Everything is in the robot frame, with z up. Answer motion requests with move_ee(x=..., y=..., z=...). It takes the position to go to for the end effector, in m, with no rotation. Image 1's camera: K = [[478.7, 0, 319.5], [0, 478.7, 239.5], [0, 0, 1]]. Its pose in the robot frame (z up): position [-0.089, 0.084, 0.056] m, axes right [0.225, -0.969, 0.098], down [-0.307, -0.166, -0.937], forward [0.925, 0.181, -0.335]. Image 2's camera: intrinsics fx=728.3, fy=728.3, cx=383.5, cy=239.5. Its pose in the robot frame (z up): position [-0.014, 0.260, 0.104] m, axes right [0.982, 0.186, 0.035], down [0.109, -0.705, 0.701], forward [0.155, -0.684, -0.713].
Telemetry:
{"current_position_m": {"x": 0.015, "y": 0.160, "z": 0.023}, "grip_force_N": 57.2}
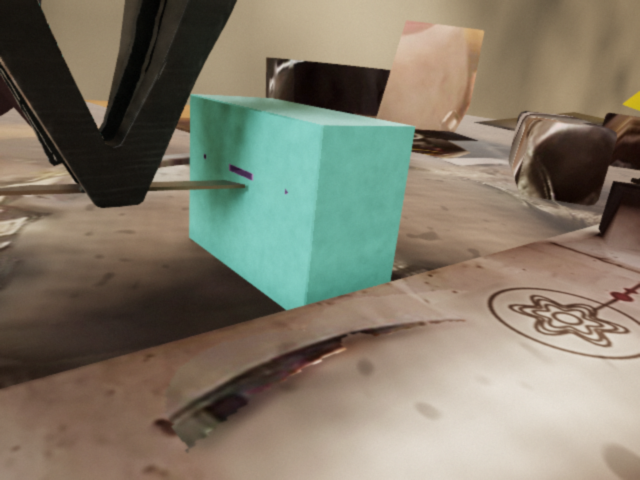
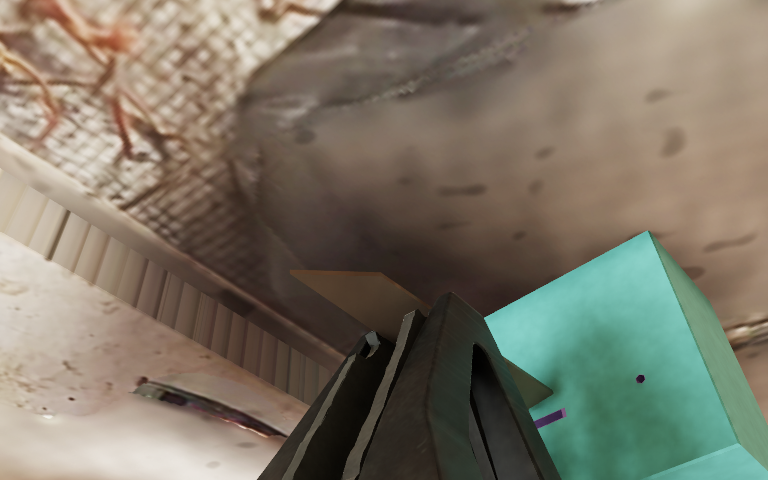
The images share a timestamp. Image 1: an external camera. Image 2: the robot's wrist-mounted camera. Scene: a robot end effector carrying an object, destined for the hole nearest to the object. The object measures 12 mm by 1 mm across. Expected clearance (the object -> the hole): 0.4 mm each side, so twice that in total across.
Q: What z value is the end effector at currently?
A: 0.023 m
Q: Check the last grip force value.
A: 57.2 N
